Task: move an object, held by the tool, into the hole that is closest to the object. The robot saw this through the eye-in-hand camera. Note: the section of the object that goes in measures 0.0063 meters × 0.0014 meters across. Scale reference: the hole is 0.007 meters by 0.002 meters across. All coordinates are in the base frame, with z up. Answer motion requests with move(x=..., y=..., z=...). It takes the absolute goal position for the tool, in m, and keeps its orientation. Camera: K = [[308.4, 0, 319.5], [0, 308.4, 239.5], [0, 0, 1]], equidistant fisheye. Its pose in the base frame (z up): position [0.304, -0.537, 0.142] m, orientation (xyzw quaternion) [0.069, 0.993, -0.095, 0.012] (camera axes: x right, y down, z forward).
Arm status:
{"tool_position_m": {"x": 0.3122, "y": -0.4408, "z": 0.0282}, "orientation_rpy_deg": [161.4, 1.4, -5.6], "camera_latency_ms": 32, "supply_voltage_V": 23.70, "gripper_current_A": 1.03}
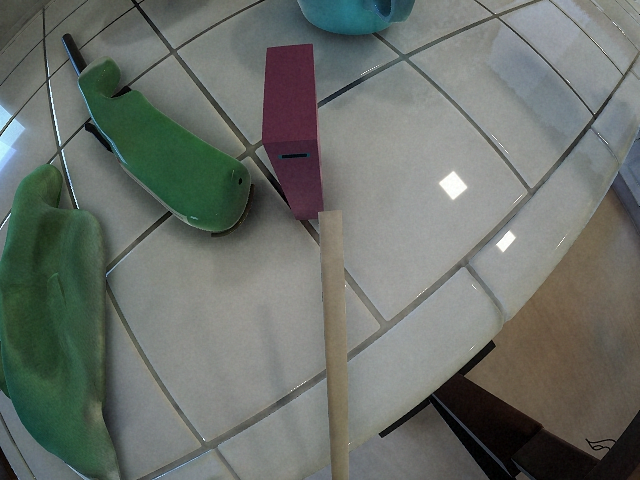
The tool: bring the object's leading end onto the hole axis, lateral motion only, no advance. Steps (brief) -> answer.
Now at {"x": 0.3122, "y": -0.4408, "z": 0.0282}
Move by {"x": 0.0087, "y": -0.0008, "z": 0.0046}
x: 0.3122 + 0.0087 = 0.3209
y: -0.4408 - 0.0008 = -0.4416
z: 0.0282 + 0.0046 = 0.0328
Final answer: move(x=0.3209, y=-0.4416, z=0.0328)

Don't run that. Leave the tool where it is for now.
move(x=0.3122, y=-0.4408, z=0.0282)
